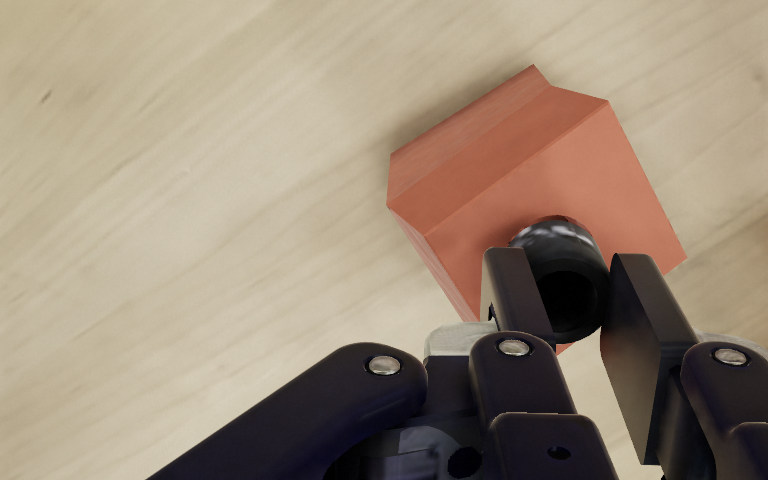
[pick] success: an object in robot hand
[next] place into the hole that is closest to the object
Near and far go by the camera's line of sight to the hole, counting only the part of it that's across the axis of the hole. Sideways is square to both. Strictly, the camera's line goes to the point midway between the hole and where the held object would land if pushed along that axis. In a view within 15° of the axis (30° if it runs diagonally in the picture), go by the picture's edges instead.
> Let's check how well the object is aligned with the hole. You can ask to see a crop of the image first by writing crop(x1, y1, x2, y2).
crop(440, 170, 710, 440)
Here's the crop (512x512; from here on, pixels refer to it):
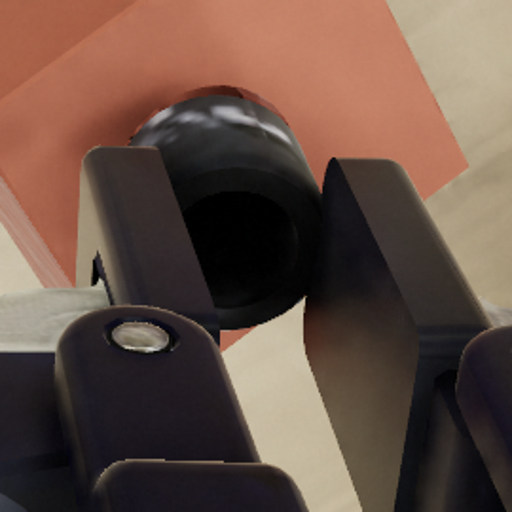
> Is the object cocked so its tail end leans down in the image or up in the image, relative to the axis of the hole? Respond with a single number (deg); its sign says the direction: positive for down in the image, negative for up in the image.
16
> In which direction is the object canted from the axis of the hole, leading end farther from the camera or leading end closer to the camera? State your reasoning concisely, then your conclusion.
Leading end at [210, 181]
10 mm back along its center line: [222, 221]
If it were straight, that would be at [255, 210]
The difference has a component of 17.6 px closer to the camera
At about 8.11 px/mm, that's 17.6 / 8.11 = 2.2 mm
Its tail end leans asin(2.2 / 10) = 13° that way, so its leading end points farther from the camera
Answer: Farther
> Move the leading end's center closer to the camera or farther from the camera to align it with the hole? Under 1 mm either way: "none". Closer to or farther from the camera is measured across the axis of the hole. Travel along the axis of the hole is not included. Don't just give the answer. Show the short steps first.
Leading end at [210, 181], hole at [206, 185]
Gap along the axis ≈ 7.0 mm
Pushed straight in, it lands at [182, 162]
Its miss has a component of 32.8 px closer to the camera
Scale that way ≈ 7.54 px/mm
Offset = 32.8 / 7.54 = 4.4 mm
Answer: Farther
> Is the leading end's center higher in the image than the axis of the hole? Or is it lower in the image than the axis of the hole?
Higher
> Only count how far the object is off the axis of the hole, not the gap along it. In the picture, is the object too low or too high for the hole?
It's too high in the picture.
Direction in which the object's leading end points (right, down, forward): [0.05, -0.39, 0.92]
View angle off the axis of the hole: 33°
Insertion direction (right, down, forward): [-0.29, -0.28, 0.92]
